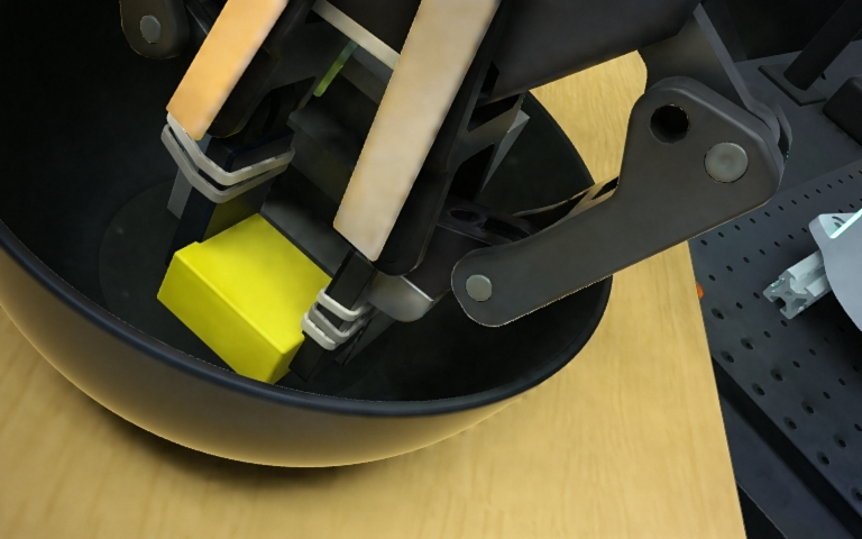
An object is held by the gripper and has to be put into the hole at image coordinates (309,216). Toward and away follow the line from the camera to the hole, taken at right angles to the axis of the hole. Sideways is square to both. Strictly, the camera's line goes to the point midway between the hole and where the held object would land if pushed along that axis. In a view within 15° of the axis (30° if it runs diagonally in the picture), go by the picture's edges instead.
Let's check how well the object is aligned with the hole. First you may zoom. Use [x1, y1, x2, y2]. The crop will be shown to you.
[140, 90, 580, 530]
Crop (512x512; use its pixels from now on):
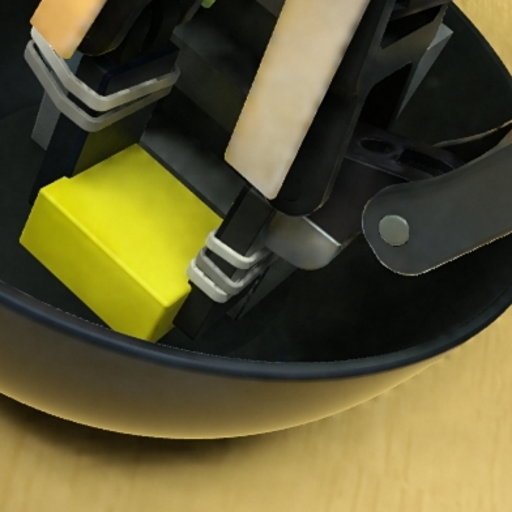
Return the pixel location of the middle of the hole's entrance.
[196, 147]
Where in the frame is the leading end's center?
[178, 215]
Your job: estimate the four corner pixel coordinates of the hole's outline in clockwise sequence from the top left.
[150, 64], [274, 170], [241, 228], [125, 126]
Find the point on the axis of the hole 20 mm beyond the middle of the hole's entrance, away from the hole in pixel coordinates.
[138, 182]
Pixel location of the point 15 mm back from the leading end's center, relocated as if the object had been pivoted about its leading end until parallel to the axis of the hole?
[129, 248]
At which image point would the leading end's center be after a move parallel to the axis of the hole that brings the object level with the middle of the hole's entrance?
[242, 172]
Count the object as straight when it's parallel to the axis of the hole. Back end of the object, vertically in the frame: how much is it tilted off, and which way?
2°, up
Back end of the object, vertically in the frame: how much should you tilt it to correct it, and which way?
2°, down
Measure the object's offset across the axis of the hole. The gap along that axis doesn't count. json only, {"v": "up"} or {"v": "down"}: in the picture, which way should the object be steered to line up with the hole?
{"v": "up"}
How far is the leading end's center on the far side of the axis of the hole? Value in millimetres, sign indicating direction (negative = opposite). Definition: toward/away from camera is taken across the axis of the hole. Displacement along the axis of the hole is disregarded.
-8.0
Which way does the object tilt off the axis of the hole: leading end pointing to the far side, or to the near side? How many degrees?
5 deg to the far side
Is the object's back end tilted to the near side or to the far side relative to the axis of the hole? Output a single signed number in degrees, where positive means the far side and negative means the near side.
-5
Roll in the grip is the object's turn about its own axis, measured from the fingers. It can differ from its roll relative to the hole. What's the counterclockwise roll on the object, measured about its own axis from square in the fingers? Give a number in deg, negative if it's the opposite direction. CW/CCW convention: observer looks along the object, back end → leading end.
-2
